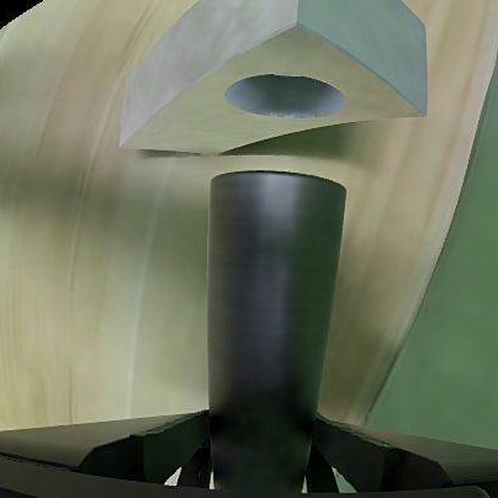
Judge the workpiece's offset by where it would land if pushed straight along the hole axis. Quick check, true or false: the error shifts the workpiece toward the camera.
True
